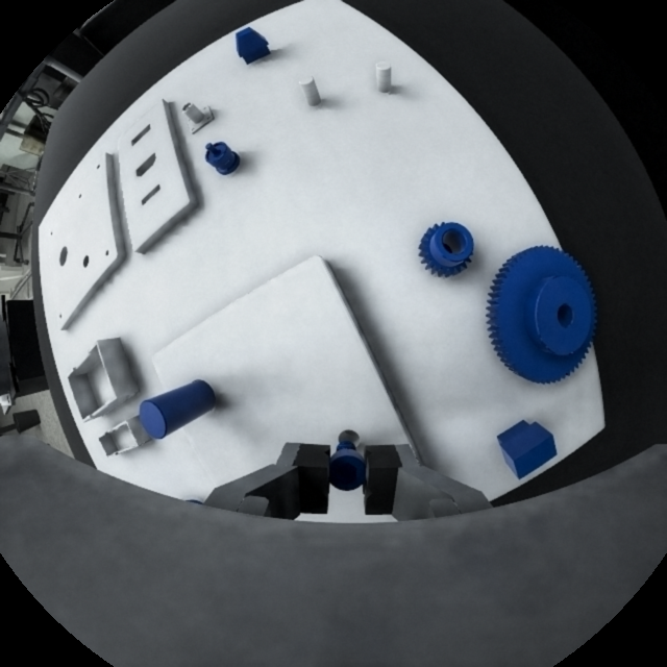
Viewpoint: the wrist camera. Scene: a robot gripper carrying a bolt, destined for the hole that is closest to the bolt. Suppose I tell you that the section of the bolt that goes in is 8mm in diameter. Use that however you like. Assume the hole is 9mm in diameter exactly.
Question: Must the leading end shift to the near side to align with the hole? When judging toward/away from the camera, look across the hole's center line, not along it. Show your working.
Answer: Leading end at (346, 449), hole at (349, 439)
Gap along the axis ≈ 4.6 mm
Pushed straight in, it lands at (347, 444)
Its miss has a component of 5.1 px to the far side
Scale that way ≈ 2.04 px/mm
Offset = 5.1 / 2.04 = 2.5 mm
Final answer: Yes
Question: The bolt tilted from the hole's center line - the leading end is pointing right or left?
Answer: Left
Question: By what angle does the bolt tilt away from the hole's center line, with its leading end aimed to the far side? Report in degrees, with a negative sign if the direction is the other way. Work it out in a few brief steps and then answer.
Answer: If it were straight, the bolt would be seen about 29° from end-on
It's seen about 16° from end-on
Its back end leans 29 - 16 = 13° to the near side, so its leading end points to the far side
Final answer: +13
